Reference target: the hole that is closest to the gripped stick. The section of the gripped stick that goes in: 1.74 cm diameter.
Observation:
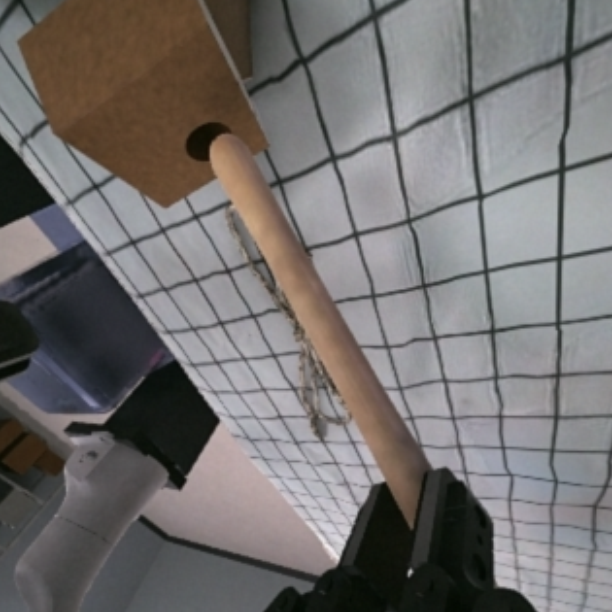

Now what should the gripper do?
Swing the gripped stick's tail end 6° left and 4° away from the camera, pivoting on its leading end. Shift the gripped stick 5.1 mm left and 14.3 mm away from the camera. Then guide it straight in.

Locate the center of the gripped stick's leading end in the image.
(223,146)

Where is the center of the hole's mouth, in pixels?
(209,143)

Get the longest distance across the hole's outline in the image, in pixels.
49 px

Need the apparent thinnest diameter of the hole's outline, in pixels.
37 px

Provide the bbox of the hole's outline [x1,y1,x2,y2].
[185, 122, 232, 161]

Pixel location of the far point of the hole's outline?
(216,158)

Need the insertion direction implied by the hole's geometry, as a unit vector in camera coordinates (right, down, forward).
[-0.38, -0.92, 0.04]

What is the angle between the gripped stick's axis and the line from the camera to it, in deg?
50°

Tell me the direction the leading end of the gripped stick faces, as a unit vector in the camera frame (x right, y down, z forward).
[-0.47, -0.87, 0.12]

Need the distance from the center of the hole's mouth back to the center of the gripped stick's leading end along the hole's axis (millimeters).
14.8 mm

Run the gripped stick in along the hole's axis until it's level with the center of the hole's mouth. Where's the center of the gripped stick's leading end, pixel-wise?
(210,115)
